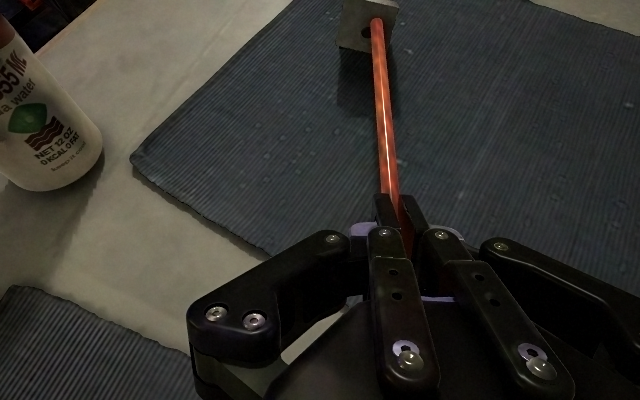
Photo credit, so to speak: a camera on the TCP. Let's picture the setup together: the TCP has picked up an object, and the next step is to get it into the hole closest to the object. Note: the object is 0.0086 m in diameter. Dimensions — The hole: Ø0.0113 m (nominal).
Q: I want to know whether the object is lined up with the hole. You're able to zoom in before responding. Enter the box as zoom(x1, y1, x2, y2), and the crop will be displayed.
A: zoom(320, 0, 420, 100)
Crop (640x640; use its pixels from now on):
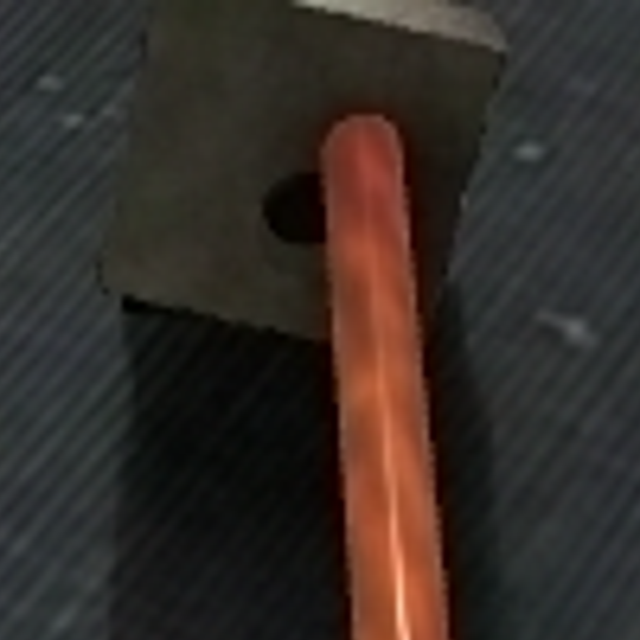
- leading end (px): (360, 149)
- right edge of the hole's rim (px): (352, 227)
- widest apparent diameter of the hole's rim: 107 px
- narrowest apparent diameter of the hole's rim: 97 px
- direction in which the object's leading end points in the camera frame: [0.04, -0.83, 0.55]
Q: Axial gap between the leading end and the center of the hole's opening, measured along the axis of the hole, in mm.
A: Can't tell exactly when looking along the axis: roughly 0 to 14 mm. A side view would help.
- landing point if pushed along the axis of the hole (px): (360, 144)
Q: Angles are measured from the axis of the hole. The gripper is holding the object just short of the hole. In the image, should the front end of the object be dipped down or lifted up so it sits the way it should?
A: down
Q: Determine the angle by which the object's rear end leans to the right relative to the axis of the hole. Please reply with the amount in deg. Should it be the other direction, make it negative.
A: 5
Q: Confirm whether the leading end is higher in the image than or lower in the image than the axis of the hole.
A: higher
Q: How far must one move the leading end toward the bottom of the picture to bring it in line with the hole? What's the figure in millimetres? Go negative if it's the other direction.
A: 9
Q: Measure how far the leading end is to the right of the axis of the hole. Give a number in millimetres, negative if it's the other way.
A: 6
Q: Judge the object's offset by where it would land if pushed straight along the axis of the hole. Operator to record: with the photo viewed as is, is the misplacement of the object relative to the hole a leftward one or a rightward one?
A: Rightward
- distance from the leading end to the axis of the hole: 10 mm
